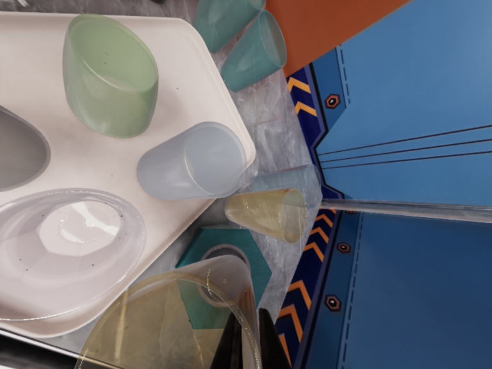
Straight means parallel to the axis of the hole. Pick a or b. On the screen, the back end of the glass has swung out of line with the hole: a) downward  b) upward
a
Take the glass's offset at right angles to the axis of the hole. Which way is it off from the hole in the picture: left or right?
Right
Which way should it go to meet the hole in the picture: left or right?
Left
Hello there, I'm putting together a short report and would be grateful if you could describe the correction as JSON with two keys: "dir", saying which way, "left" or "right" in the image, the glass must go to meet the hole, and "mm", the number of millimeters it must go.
{"dir": "left", "mm": 7}
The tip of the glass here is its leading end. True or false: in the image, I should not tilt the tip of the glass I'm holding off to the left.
False
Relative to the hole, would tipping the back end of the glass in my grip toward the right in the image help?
Yes
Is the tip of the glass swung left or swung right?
It's swung right.
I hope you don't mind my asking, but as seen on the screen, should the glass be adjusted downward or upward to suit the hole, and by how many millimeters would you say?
Upward, 5 mm
